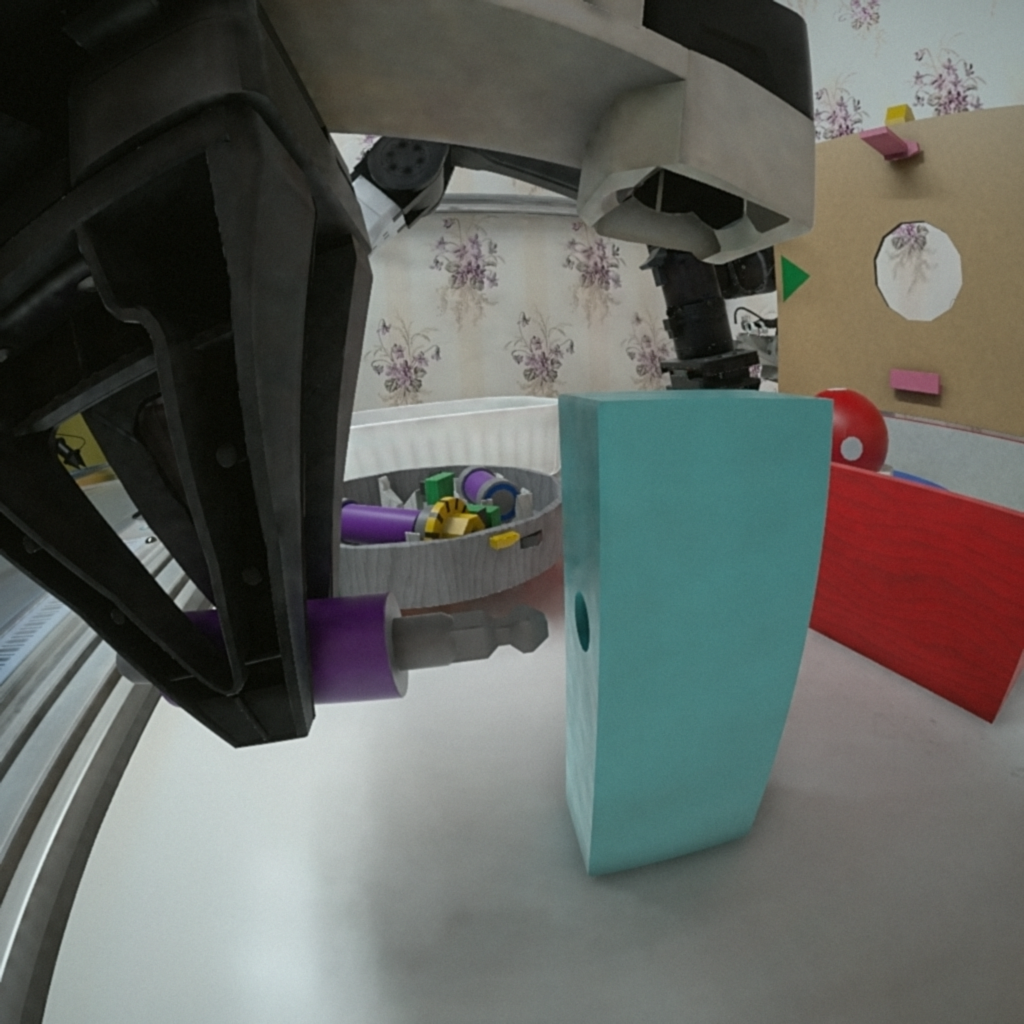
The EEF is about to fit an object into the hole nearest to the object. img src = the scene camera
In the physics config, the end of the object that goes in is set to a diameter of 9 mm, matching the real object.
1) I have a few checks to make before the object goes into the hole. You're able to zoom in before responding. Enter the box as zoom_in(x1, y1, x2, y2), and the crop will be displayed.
zoom_in(340, 500, 640, 800)
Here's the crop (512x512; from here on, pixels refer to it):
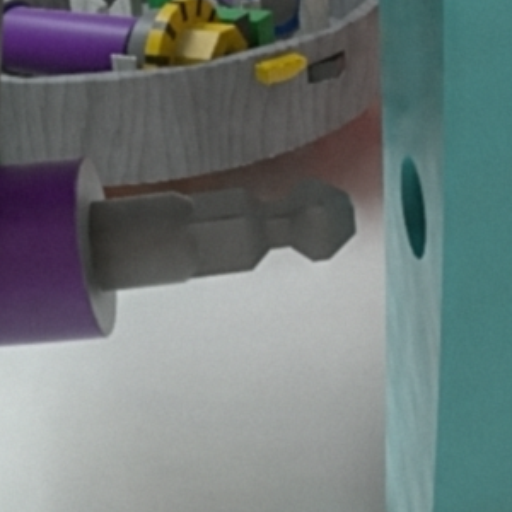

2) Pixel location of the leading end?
(353, 213)

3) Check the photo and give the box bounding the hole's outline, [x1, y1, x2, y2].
[400, 154, 426, 259]

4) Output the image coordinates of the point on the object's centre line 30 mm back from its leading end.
(49, 251)

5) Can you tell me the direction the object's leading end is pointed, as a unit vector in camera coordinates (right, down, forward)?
[0.99, -0.13, 0.08]

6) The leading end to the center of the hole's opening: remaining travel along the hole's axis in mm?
6.3 mm

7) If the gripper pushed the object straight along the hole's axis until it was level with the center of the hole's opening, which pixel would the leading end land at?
(415, 205)

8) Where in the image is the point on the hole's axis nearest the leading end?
(351, 215)

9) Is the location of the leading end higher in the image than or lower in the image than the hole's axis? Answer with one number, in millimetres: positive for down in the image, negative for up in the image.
-0.1

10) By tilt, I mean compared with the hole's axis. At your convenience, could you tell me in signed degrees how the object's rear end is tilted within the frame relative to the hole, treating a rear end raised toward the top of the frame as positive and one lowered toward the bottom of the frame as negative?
-2°

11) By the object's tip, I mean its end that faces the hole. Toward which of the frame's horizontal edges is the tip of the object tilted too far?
Toward the top edge

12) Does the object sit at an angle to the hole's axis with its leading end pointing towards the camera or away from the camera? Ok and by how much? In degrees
towards, 2°

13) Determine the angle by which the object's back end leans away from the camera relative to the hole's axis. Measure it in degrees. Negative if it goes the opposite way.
+2
